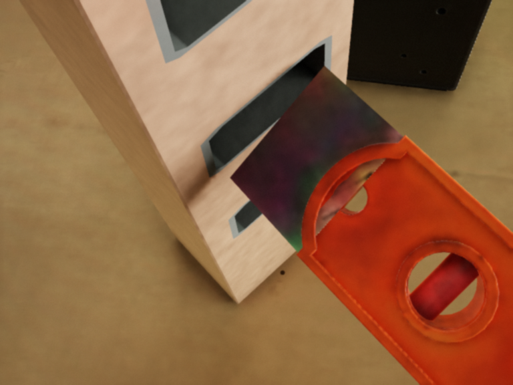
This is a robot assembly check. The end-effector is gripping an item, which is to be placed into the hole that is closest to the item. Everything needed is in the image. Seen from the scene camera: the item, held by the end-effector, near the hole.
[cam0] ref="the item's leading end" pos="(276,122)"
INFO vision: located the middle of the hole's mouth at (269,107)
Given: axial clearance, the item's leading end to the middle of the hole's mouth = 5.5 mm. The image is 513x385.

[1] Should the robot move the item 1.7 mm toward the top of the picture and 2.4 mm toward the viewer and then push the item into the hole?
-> No. That move goes the wrong way. Tilt the item's rear end 5° toward the viewer, pivoting on its leading end. Twist it 25° clockwise, as seen from its rear end. Shift the item 1.7 mm toward the top of the picture and 2.4 mm away from the viewer. Then guide it straight in.
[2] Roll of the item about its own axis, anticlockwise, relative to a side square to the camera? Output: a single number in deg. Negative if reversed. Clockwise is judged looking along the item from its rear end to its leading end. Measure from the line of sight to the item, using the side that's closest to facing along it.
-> 7
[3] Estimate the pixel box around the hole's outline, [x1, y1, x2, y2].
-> [206, 40, 325, 171]
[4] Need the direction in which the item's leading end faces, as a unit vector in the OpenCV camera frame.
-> [-0.67, -0.69, 0.26]
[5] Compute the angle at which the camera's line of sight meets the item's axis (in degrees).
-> 72
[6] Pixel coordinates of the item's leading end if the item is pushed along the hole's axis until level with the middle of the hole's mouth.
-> (263,110)
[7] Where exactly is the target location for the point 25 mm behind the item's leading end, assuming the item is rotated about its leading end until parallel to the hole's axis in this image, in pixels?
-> (341,181)
